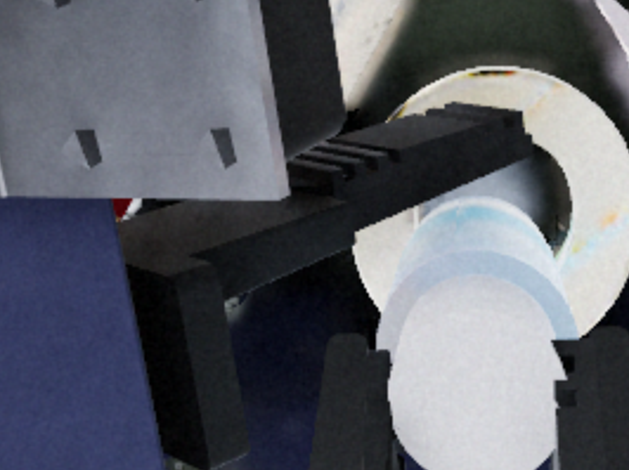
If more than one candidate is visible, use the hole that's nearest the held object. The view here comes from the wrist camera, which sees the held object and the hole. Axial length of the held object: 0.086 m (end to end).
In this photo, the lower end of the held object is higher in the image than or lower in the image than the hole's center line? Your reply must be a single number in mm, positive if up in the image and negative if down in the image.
-4.1

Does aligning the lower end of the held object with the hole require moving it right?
yes

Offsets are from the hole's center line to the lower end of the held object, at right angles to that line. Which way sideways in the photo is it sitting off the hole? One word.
left
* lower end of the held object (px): [478, 268]
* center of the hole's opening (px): [496, 219]
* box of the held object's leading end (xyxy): [405, 195, 551, 339]
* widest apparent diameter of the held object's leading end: 148 px
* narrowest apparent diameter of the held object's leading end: 142 px
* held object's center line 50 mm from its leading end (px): [477, 329]
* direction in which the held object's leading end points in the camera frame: [-0.02, -0.14, 0.99]
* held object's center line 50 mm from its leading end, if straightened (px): [481, 327]
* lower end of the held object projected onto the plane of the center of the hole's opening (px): [476, 244]
